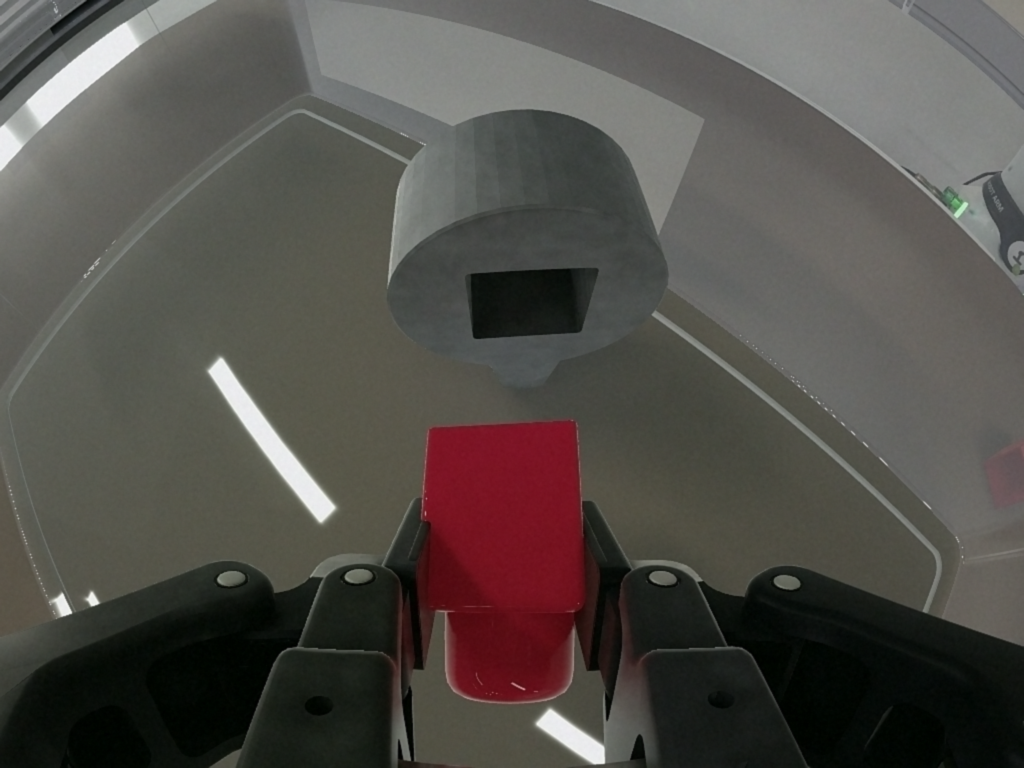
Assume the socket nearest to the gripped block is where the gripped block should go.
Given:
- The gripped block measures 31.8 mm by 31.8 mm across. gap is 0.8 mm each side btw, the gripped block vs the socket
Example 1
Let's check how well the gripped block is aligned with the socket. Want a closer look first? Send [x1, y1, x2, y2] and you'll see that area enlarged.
[160, 140, 760, 740]
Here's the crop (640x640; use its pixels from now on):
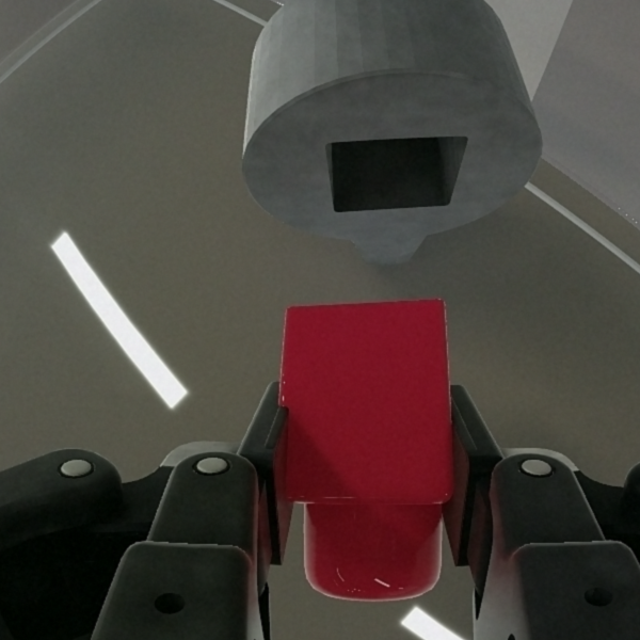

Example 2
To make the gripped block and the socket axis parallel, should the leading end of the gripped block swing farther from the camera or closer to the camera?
Closer

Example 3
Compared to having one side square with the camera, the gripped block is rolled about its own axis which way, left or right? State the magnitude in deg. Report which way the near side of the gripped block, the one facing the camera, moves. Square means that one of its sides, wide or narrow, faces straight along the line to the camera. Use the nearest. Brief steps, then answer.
Across its leading end, its midline runs from [305, 334] to [444, 327]
Square to the camera, that would run from [303, 330] to [444, 331]
So it's rolled about 8° left
=> 8° left

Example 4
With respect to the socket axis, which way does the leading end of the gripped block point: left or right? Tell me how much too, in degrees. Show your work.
Leading end at [373, 331]
50 mm back along its center line: [372, 561]
If it were straight, that would be at [392, 556]
The difference has a component of 18.1 px left
At about 4.92 px/mm, that's 18.1 / 4.92 = 3.7 mm
Its rear end leans asin(3.7 / 50) = 4° that way, so its leading end points right
=> 4° right

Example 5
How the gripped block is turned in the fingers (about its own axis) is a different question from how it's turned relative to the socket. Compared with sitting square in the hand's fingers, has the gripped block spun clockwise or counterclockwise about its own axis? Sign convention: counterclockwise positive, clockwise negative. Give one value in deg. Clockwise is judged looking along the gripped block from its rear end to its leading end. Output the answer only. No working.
10

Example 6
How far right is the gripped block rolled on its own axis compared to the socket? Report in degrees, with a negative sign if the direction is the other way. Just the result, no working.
-8

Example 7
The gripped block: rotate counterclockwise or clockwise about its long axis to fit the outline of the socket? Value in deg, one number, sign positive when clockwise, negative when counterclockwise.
8
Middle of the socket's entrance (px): [394, 177]
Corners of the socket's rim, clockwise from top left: [324, 143], [469, 136], [449, 205], [334, 212]
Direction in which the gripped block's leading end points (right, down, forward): [0.00, -0.87, 0.50]
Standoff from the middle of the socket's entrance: 39.8 mm
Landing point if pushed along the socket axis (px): [361, 179]
